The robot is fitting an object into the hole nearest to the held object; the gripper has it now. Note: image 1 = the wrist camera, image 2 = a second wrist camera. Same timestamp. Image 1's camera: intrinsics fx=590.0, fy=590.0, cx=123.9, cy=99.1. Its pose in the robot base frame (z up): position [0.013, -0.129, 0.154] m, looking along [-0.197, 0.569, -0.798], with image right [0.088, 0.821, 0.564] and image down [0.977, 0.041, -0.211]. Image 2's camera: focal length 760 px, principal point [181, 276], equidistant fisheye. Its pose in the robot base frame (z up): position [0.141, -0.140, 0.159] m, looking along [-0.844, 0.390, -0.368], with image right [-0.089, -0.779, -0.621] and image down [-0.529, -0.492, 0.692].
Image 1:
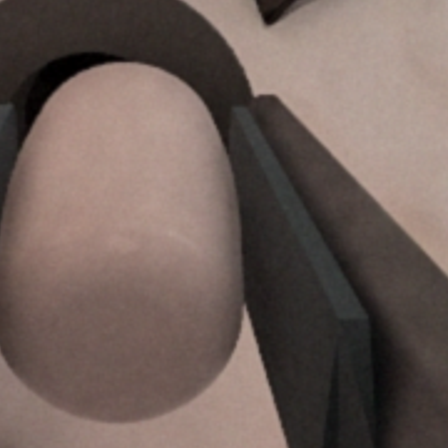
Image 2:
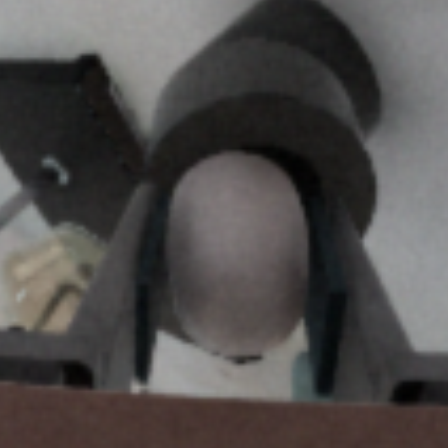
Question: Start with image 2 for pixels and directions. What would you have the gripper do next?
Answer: Tilt the object's rear end 7.9 degrees farther from the camera, pivoting on its leading end. Move the object 6 mm right and 1 mm farther from the camera. Then push it straight in.

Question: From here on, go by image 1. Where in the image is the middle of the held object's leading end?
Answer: [125, 151]

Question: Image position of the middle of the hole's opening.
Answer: [91, 144]

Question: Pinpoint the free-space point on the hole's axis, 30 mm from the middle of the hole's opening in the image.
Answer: [71, 206]

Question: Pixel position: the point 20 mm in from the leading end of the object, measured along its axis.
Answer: [121, 212]

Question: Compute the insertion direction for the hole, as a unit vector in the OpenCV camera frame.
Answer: [0.02, -0.17, 0.99]

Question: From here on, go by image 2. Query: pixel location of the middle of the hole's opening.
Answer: [259, 203]

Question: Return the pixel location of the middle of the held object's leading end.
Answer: [235, 211]

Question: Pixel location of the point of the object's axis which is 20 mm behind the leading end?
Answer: [237, 251]

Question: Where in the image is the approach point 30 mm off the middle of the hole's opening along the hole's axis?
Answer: [265, 281]

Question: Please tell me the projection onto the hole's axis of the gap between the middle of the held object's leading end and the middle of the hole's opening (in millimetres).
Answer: 4

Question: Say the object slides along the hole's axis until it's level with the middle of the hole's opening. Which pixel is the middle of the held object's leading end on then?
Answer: [235, 201]

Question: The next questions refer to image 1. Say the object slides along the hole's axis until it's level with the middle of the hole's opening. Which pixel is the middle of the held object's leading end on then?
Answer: [125, 145]
